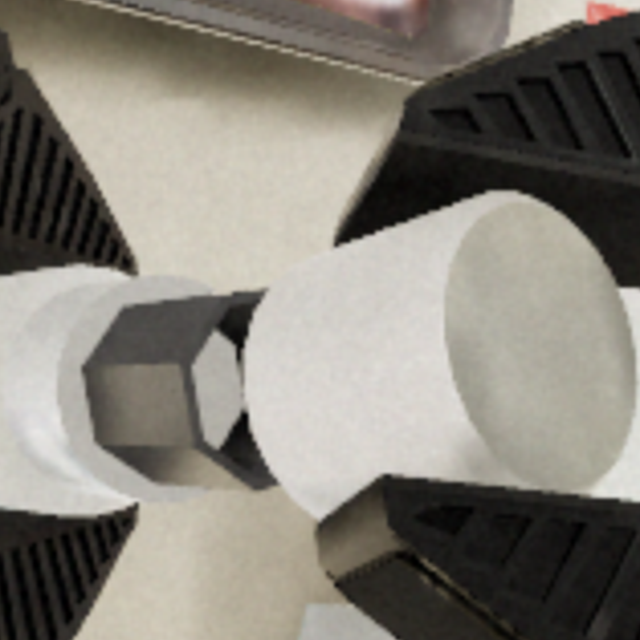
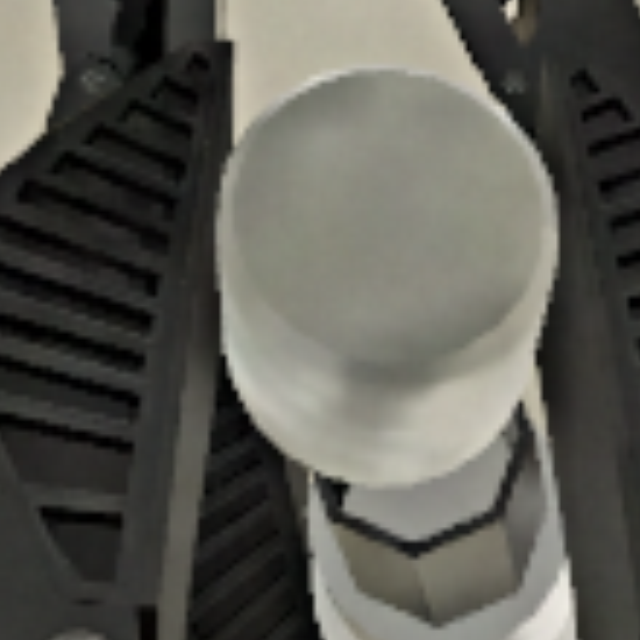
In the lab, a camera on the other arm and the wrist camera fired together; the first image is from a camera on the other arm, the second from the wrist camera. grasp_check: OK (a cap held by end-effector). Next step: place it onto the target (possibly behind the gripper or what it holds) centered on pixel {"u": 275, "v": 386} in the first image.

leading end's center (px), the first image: (364, 391)
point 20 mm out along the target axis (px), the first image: (383, 384)
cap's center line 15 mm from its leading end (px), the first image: (466, 366)
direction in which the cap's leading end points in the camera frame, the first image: [-0.77, 0.17, 0.61]
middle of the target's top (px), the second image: (414, 431)
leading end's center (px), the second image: (376, 325)
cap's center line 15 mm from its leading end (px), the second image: (382, 260)
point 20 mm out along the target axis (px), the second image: (390, 352)
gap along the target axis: 20.2 mm
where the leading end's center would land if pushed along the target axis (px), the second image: (401, 406)
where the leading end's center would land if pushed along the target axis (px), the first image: (254, 393)

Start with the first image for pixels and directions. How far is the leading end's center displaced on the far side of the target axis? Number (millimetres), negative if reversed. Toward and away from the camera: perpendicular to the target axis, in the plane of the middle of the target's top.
-2.8

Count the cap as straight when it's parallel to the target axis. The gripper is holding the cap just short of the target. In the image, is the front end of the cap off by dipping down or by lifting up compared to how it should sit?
down

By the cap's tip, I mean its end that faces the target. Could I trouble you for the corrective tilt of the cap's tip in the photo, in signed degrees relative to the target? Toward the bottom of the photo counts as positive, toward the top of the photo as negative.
-9°

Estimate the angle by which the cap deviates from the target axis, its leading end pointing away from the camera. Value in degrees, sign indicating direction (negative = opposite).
-3

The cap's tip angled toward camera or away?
toward

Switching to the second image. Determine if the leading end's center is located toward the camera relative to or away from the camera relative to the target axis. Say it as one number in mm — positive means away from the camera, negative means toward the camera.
+2.9
